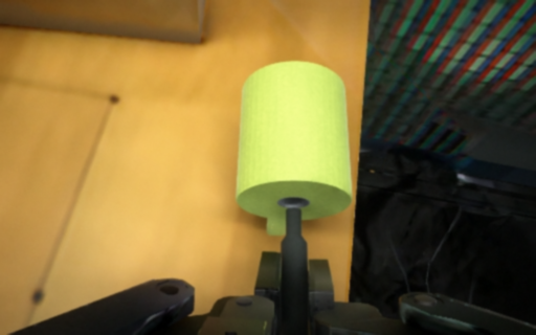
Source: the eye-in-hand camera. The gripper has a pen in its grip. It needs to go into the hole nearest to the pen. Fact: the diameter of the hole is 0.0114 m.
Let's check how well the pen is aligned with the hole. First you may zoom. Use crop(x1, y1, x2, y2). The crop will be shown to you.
crop(230, 180, 340, 290)
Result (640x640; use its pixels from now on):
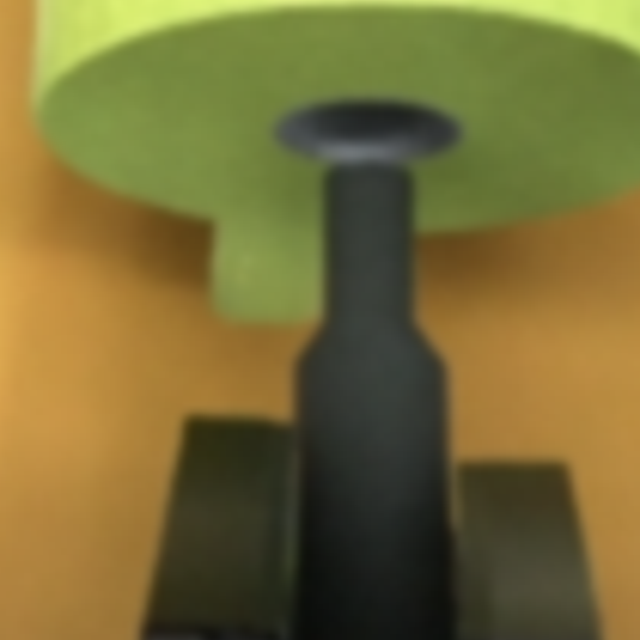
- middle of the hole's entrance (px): (368, 132)
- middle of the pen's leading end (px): (368, 176)
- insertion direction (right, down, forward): [0.02, -0.91, 0.42]
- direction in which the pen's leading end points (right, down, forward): [0.02, -0.90, 0.44]
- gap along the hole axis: 2.3 mm
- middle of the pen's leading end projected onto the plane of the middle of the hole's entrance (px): (368, 143)
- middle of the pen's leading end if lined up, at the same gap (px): (368, 166)
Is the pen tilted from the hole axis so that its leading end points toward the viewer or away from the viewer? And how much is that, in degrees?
1° away
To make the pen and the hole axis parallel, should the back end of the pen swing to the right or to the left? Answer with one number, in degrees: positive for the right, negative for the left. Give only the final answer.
0
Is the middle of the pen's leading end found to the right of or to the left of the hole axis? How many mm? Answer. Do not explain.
0.0 mm
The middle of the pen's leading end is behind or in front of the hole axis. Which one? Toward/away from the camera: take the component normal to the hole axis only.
behind
